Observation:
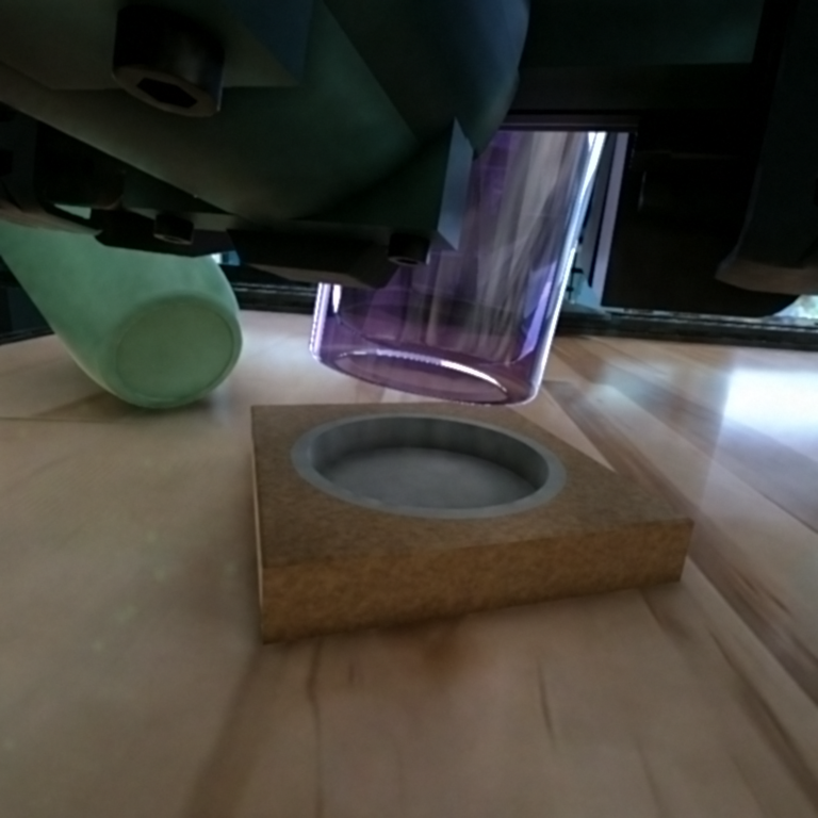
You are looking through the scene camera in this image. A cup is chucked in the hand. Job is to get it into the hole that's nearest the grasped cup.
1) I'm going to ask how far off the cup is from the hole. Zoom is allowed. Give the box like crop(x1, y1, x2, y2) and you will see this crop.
crop(130, 160, 640, 670)
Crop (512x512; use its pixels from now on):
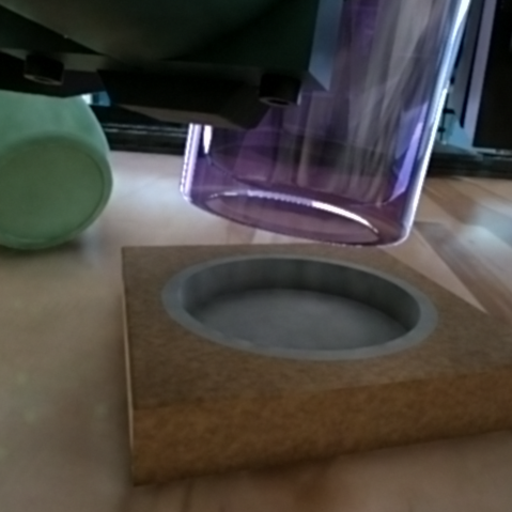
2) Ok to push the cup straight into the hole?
Not yet. Tilt the cup's back end 7 degrees left and 24 degrees to the near side, pivoting on its leading end. Move the cup 3.6 mm right and 6.3 mm to the near side. Then guide it straight in.
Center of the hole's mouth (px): (299, 294)
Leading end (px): (291, 220)
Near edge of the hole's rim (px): (296, 349)
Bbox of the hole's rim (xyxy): [178, 258, 420, 350]
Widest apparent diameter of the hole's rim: 243 px
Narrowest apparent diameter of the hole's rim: 90 px
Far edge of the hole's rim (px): (300, 259)
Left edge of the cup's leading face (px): (181, 198)
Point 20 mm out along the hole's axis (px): (305, 222)
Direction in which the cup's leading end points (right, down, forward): [-0.20, 0.97, -0.13]
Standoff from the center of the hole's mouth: 18.6 mm
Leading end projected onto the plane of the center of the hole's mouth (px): (286, 285)
